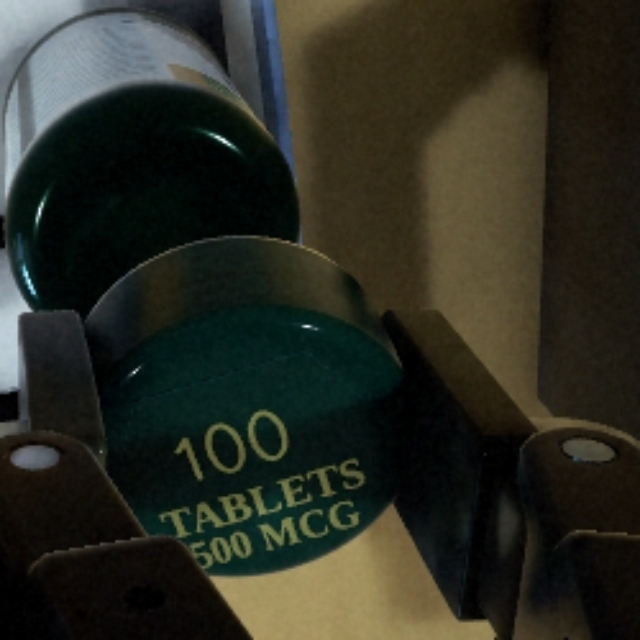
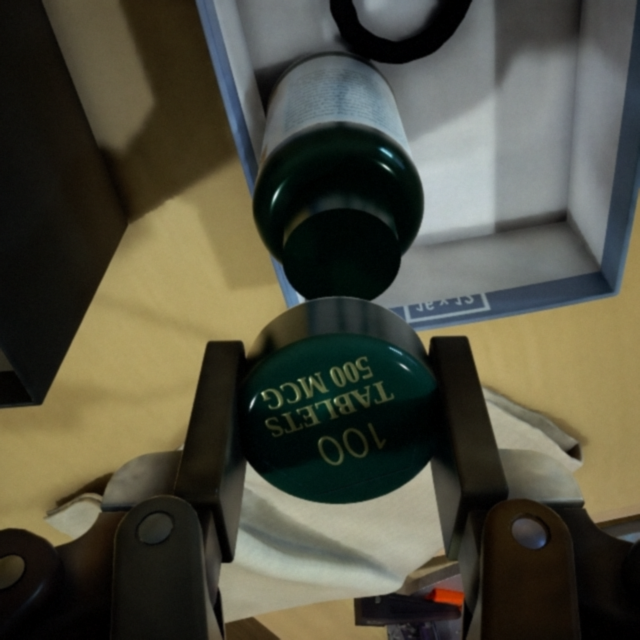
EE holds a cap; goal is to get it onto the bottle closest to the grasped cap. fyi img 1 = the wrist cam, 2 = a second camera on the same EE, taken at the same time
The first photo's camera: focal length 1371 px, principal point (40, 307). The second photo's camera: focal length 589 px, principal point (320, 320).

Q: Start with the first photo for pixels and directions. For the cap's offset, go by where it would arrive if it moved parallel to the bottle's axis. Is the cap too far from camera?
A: No
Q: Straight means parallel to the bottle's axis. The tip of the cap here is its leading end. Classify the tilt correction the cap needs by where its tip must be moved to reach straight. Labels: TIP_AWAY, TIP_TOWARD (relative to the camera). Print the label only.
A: TIP_AWAY
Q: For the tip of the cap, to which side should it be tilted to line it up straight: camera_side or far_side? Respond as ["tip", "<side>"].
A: ["tip", "far_side"]
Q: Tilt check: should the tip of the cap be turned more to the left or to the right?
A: left
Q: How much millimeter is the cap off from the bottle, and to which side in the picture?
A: 4 mm to the right
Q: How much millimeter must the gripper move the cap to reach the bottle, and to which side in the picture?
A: 4 mm to the left
